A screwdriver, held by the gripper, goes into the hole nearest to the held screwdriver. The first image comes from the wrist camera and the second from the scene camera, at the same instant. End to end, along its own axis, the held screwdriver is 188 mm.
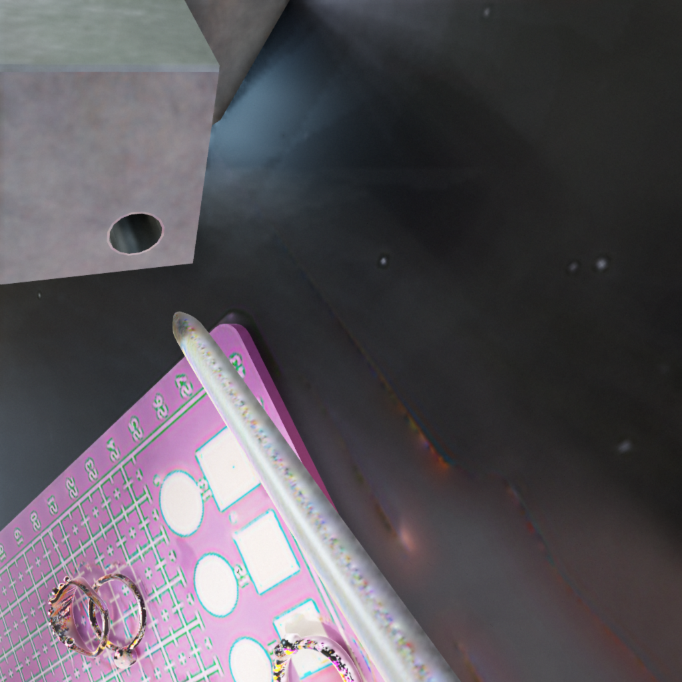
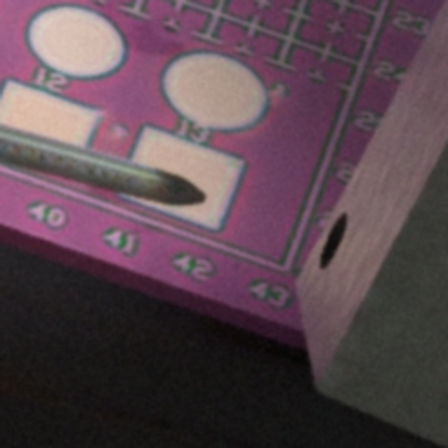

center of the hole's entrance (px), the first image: (135, 234)
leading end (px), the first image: (177, 314)
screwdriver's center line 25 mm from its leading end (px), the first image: (249, 430)
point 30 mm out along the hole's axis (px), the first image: (195, 404)
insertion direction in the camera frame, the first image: [-0.39, -0.75, 0.53]
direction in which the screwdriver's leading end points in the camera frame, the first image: [-0.46, -0.51, 0.72]
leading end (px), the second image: (205, 199)
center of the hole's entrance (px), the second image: (333, 240)
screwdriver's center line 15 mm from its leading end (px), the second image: (95, 167)
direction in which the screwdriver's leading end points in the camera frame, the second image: [0.86, 0.23, 0.46]
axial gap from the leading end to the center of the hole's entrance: 16.2 mm
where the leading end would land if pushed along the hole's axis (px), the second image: (328, 253)
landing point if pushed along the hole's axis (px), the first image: (146, 230)

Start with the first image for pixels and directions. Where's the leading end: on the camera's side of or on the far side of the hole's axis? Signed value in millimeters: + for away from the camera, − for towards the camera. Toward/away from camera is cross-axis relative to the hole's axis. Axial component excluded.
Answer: -0.1

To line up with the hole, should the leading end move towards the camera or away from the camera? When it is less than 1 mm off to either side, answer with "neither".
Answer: neither

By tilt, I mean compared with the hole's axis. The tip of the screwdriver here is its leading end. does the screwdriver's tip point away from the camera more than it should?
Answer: yes

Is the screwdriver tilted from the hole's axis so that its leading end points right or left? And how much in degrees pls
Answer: 6° left

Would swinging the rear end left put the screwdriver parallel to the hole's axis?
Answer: yes
